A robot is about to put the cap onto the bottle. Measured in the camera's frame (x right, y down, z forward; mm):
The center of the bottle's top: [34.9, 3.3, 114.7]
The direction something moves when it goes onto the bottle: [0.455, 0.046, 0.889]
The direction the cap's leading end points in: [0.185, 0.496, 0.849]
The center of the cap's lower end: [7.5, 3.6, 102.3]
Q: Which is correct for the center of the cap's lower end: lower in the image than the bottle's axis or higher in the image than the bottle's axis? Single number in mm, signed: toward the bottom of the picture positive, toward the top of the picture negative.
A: 0.9

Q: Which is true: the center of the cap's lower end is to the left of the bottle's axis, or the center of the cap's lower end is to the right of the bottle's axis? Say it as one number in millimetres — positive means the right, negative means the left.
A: -18.7

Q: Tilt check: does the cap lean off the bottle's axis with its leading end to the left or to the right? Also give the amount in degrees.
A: left, 13°

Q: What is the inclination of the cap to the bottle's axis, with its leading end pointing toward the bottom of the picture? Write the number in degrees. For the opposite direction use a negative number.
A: 27
